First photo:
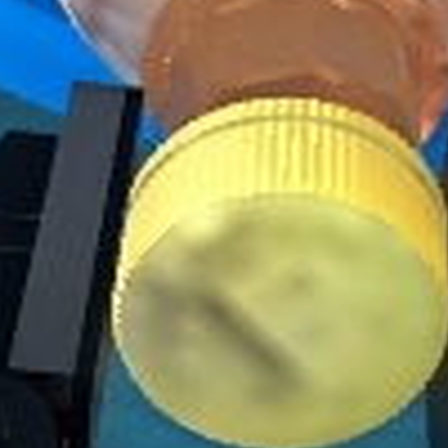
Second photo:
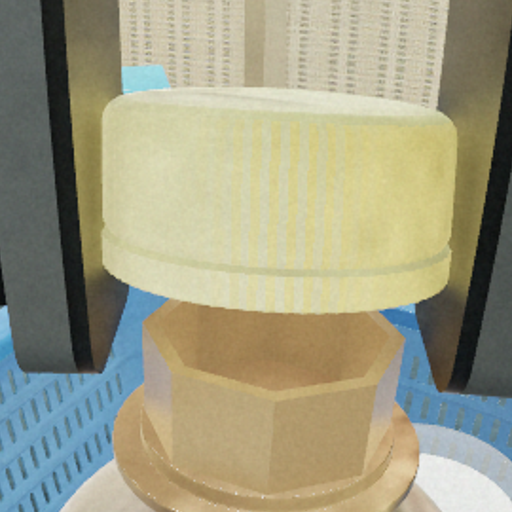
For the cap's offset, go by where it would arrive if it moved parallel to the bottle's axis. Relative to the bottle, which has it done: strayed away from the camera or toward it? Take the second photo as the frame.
toward
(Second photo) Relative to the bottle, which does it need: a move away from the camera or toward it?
away
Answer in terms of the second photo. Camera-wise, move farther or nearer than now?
Farther
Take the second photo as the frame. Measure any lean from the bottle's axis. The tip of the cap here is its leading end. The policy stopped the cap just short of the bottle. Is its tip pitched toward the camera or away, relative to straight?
Its tip is pitched toward the camera.
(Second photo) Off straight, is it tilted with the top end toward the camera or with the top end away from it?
Top away
